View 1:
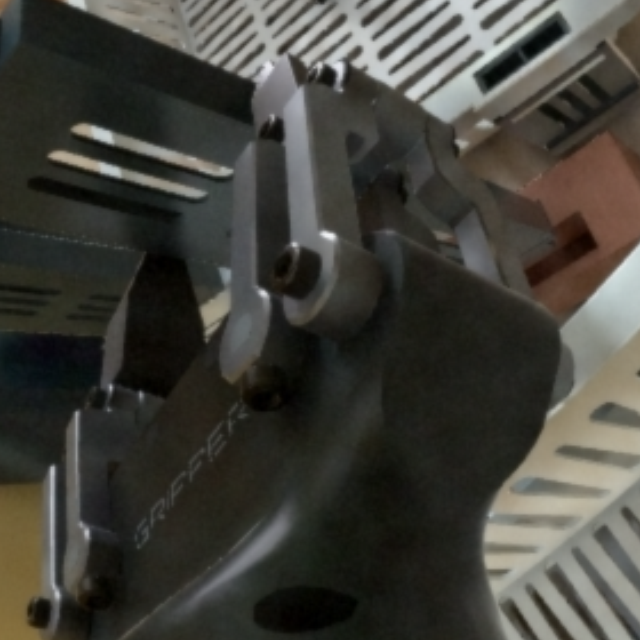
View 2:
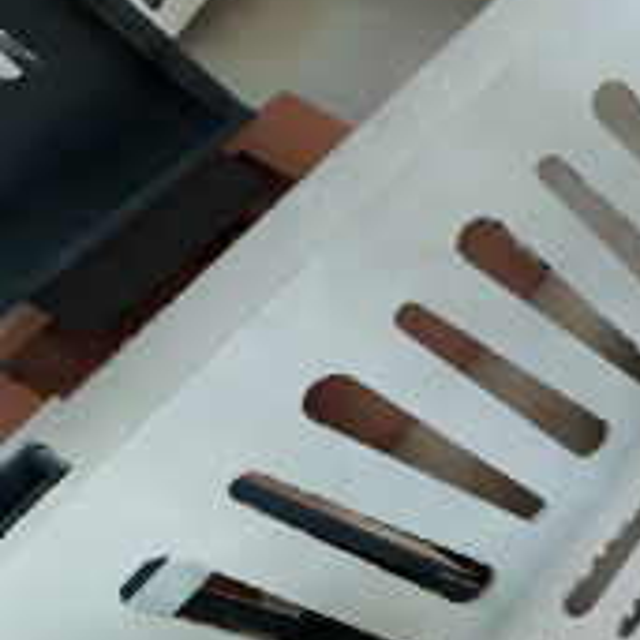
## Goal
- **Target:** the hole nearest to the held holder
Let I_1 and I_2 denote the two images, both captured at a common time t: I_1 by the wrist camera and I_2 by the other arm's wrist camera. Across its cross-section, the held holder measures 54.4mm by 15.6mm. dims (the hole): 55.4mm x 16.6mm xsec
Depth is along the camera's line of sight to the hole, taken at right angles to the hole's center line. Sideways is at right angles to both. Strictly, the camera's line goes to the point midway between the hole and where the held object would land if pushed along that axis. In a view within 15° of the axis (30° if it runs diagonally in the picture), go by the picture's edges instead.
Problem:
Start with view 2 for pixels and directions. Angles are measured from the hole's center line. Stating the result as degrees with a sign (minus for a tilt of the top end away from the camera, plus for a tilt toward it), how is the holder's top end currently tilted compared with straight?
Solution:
+4°
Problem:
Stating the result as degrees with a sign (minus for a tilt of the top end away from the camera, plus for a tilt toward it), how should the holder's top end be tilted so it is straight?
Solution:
-4°
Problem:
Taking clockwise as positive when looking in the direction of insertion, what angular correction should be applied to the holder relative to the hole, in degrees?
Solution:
-2°
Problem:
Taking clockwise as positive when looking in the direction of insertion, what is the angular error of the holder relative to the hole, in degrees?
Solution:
2°
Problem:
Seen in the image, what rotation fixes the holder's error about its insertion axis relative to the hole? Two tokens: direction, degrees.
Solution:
anticlockwise 2
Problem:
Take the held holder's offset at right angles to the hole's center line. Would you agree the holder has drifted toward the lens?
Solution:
Yes
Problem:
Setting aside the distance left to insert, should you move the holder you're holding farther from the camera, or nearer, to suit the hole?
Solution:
Farther
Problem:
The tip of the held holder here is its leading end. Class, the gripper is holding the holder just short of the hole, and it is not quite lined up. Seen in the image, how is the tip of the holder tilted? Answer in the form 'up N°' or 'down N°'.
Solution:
down 2°
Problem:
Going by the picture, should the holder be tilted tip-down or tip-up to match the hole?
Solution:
tip-up
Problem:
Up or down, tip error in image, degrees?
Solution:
Down 2°
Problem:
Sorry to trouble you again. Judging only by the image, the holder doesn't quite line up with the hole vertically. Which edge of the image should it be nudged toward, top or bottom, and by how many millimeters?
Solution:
Bottom, 4.5 mm
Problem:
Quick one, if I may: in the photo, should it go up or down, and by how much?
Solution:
Down, 4.5 mm
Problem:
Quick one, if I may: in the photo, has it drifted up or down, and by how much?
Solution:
Up, 4.5 mm
